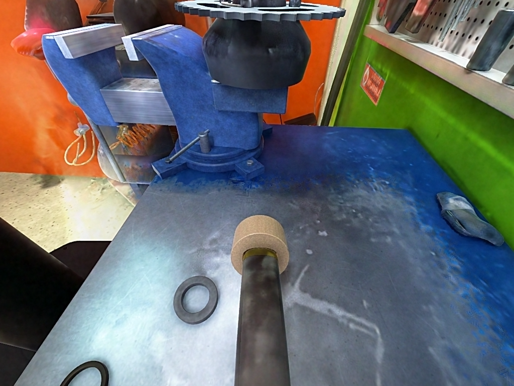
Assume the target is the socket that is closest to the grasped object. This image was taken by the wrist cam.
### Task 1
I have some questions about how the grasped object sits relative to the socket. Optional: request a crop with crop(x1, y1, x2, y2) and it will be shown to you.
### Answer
crop(180, 200, 360, 380)
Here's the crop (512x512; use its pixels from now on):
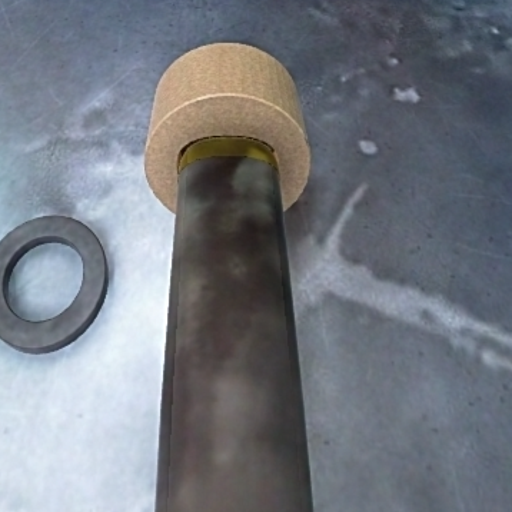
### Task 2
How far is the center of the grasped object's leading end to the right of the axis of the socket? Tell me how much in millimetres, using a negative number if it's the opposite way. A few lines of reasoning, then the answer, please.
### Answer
Leading end at [228, 160], socket at [227, 166]
Gap along the axis ≈ 0.4 mm
Pushed straight in, it lands at [228, 159]
Its miss has a component of 1.0 px to the right
Scale that way ≈ 3.2 px/mm
Offset = 1.0 / 3.2 = 0.3 mm
=> 0.3
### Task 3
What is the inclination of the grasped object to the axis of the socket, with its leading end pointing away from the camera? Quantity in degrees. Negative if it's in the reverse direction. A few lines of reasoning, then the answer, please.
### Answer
If it were straight, the grasped object would be seen about 39° from end-on
It's seen about 39° from end-on
Its rear end leans 39 - 39 = 0°
=> 0
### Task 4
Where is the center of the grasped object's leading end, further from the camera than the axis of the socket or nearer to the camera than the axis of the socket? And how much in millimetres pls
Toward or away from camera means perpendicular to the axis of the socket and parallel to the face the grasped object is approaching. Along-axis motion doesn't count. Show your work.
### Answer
Leading end at [228, 160], socket at [227, 166]
Gap along the axis ≈ 0.4 mm
Pushed straight in, it lands at [228, 159]
Its miss has a component of 6.7 px nearer to the camera
Scale that way ≈ 2.61 px/mm
Offset = 6.7 / 2.61 = 2.6 mm
=> 2.6 mm nearer
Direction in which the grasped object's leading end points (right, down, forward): [0.00, -0.38, 0.93]
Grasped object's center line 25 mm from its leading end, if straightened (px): [229, 219]
